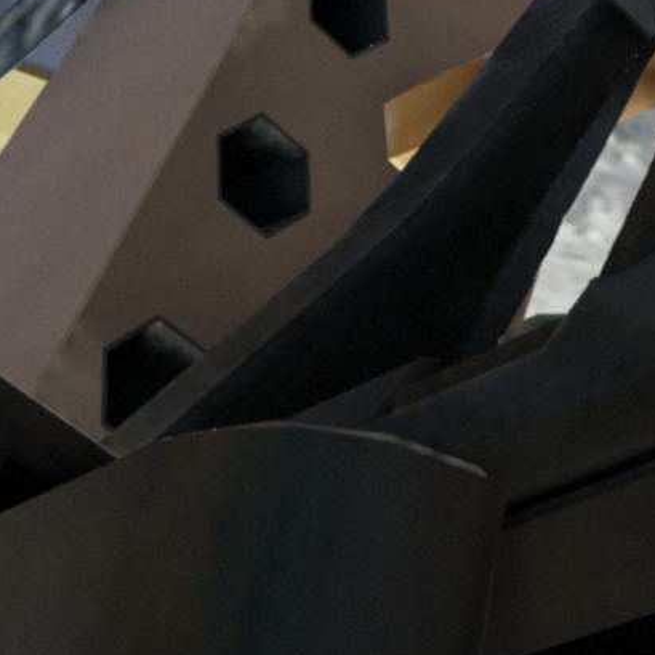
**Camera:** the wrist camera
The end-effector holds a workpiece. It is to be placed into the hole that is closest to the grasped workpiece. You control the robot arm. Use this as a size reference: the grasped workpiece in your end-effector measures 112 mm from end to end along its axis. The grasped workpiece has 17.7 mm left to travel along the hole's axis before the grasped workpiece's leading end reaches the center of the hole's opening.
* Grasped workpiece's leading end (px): (416, 142)
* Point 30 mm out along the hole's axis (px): (478, 87)
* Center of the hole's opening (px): (264, 174)
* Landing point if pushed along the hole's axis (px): (295, 190)
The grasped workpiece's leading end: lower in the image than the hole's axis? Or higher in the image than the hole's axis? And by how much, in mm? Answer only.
Lower, 3 mm
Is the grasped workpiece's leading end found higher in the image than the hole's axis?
No
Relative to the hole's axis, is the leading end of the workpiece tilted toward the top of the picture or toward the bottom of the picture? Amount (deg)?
Down, 1 degree
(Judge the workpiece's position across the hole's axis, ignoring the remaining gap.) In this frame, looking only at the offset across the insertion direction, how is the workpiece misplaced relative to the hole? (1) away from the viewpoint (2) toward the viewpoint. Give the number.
1
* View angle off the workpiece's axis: 49 degrees
